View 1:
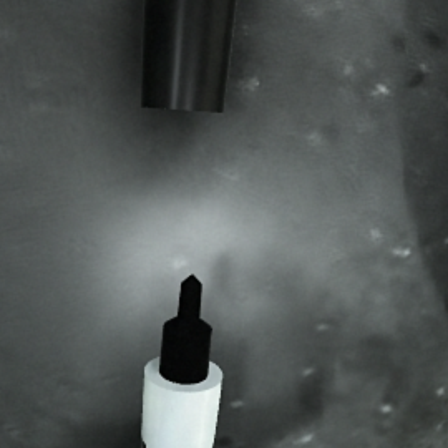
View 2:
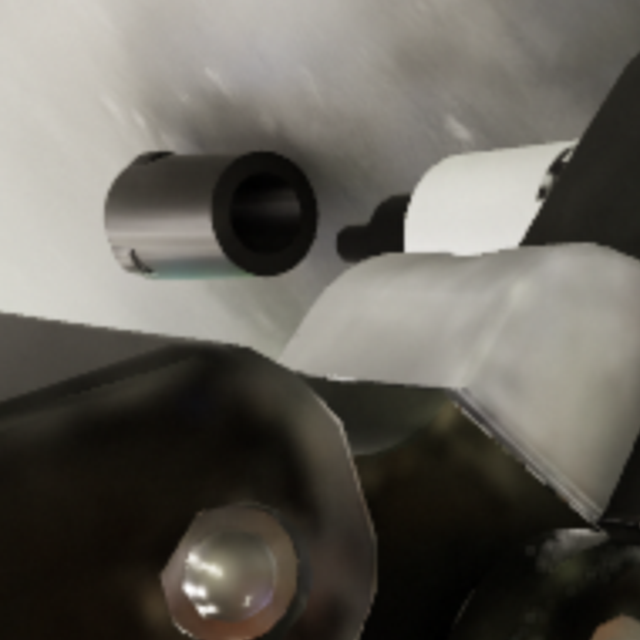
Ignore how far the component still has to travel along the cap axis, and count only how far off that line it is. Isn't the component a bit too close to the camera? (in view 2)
Yes
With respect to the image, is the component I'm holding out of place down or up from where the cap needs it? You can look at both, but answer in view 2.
down
